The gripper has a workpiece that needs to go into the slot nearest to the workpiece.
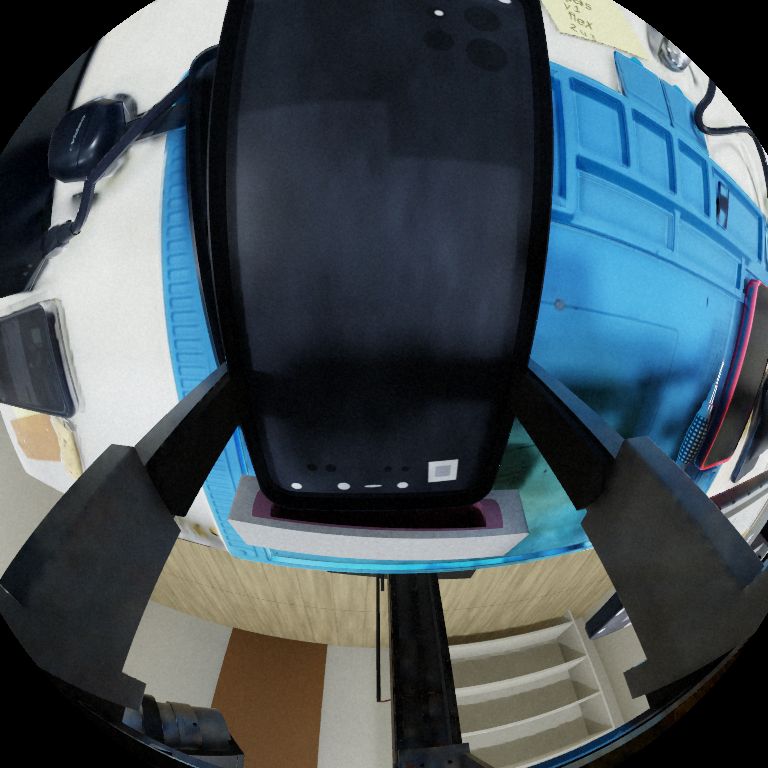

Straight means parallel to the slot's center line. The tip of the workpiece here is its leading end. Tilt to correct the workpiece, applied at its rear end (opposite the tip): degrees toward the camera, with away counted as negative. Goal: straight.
12°
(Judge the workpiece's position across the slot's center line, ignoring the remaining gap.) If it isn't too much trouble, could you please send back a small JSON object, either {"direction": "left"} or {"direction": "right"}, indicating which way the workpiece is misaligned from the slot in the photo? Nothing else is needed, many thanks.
{"direction": "left"}
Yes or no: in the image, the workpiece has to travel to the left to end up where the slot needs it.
No
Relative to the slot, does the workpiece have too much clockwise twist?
No.
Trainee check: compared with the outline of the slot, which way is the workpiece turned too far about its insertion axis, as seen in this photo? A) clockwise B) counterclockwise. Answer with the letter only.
B
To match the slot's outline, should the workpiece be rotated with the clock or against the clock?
with
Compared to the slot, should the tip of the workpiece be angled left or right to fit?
Left.
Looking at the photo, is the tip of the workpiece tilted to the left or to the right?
To the right.
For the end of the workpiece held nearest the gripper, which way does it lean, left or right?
left
